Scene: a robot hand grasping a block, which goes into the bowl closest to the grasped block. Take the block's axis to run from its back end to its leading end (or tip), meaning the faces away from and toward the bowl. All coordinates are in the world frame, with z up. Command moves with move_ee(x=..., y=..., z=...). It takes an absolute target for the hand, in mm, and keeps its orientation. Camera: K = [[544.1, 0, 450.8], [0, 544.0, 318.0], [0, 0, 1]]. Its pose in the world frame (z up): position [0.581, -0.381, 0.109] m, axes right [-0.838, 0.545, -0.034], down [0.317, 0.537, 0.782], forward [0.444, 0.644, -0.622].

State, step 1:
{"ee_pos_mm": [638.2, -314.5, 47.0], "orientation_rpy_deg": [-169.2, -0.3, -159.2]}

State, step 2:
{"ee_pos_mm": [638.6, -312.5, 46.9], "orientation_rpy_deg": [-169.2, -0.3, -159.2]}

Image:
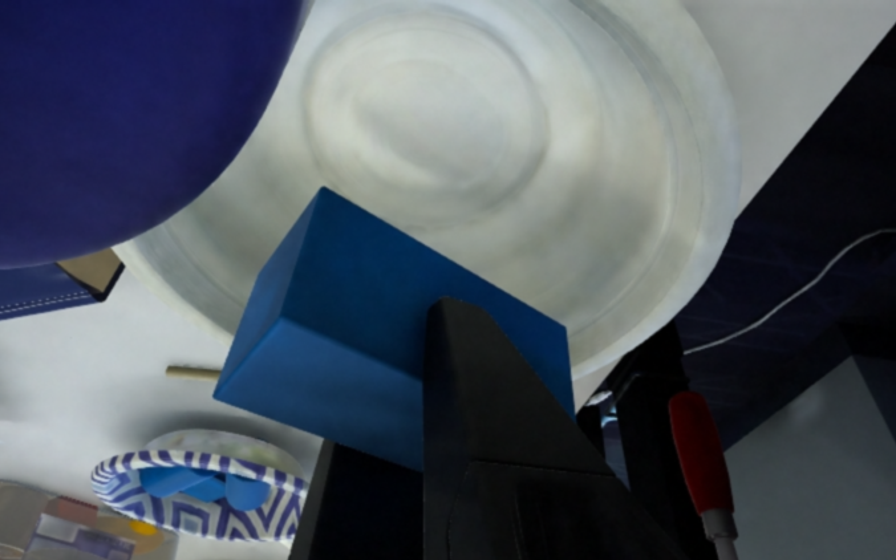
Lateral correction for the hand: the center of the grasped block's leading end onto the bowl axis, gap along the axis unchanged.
move_ee(x=648.1, y=-306.0, z=46.9)
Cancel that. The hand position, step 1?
[638.2, -314.5, 47.0]
